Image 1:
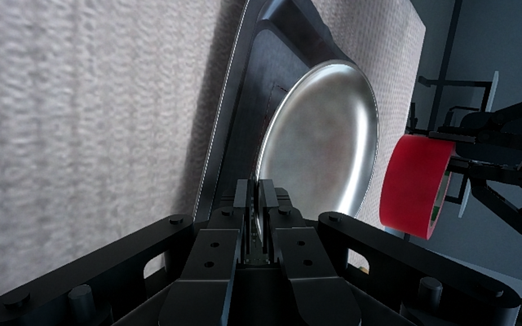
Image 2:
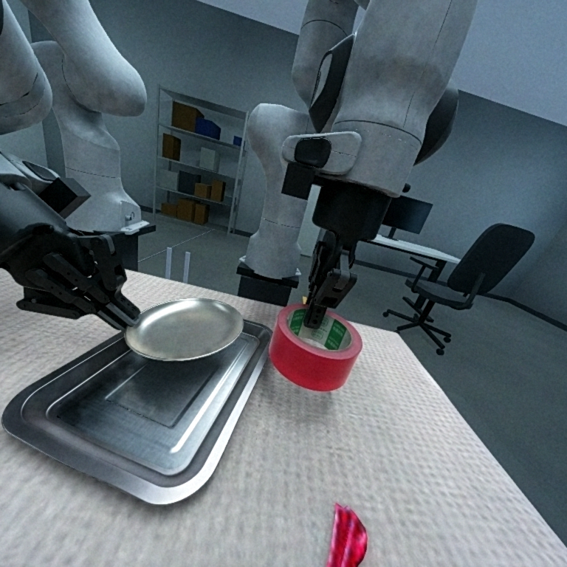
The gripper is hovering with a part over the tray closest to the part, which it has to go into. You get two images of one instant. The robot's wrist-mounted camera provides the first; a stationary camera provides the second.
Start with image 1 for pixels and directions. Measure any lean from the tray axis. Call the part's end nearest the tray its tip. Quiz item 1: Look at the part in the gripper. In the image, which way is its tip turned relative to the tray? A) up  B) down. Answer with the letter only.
A
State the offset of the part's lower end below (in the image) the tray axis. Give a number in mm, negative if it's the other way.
-25.3
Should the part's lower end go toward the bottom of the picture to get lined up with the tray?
Yes
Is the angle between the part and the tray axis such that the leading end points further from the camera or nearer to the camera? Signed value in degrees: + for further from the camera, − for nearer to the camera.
+7
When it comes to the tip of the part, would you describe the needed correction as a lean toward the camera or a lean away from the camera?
Toward
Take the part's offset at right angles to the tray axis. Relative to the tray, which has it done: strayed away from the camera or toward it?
toward
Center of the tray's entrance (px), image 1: (290, 193)
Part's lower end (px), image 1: (314, 164)
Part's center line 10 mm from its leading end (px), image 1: (327, 168)
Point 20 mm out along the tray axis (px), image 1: (312, 200)
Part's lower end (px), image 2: (189, 330)
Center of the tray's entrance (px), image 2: (184, 358)
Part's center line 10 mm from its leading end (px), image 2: (189, 324)
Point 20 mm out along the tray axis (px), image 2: (185, 345)
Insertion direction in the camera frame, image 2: [-0.25, 0.90, 0.37]
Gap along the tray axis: 20.5 mm
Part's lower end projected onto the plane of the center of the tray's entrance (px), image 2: (188, 343)
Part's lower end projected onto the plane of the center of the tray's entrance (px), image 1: (290, 159)
